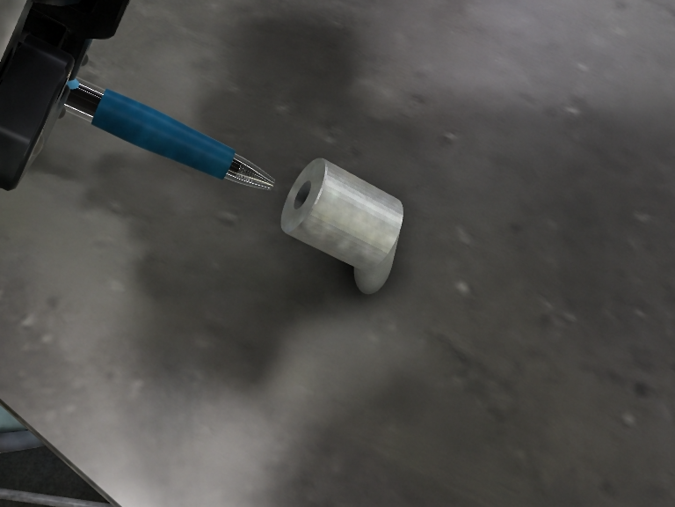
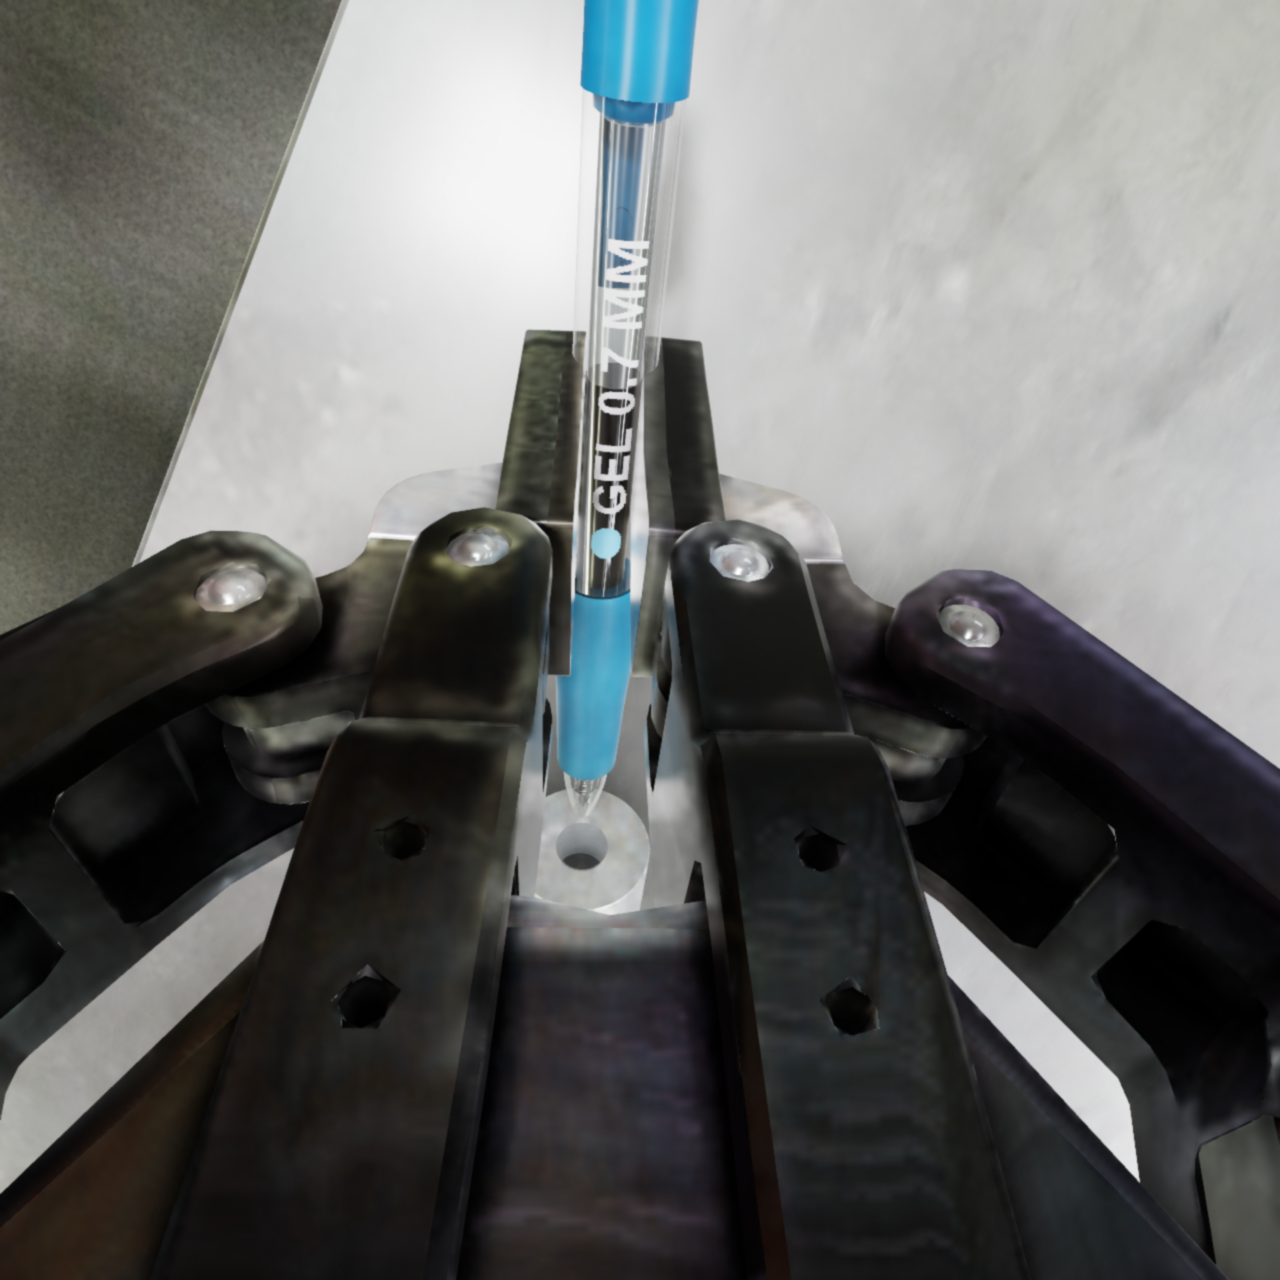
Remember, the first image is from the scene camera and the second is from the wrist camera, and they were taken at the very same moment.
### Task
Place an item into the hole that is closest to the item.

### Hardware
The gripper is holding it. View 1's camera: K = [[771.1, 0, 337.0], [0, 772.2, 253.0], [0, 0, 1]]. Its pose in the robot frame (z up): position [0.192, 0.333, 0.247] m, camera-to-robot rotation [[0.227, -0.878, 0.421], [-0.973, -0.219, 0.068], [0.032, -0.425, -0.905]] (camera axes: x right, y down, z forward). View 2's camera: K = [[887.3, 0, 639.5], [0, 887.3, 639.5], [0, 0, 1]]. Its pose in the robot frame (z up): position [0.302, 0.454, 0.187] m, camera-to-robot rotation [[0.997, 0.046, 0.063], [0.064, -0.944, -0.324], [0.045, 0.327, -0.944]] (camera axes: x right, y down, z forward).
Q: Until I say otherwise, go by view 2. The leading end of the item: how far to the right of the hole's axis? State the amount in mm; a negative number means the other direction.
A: -0.2

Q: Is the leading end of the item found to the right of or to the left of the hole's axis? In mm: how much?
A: left, 0.2 mm

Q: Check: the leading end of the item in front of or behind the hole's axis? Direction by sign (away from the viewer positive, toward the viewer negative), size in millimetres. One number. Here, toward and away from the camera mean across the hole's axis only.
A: +2.5

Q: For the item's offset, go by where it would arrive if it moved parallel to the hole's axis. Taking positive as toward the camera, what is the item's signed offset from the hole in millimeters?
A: -2.5 mm

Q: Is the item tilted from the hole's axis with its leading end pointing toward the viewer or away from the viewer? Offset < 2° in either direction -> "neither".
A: toward

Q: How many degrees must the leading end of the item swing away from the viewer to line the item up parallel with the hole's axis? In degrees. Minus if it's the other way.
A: +7

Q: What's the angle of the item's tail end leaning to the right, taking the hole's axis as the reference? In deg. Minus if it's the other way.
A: +1
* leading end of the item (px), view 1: (272, 185)
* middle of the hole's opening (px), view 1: (302, 194)
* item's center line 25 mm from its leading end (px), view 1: (195, 150)
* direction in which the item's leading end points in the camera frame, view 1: [0.88, 0.38, 0.30]
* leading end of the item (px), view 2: (582, 809)
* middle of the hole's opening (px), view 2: (581, 845)
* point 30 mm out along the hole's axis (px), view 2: (587, 757)
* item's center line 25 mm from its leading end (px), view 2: (589, 715)
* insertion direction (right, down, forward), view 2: [-0.08, 0.65, 0.76]
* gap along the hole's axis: 9.1 mm
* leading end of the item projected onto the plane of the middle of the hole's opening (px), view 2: (581, 833)
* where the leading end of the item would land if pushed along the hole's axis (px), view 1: (298, 198)
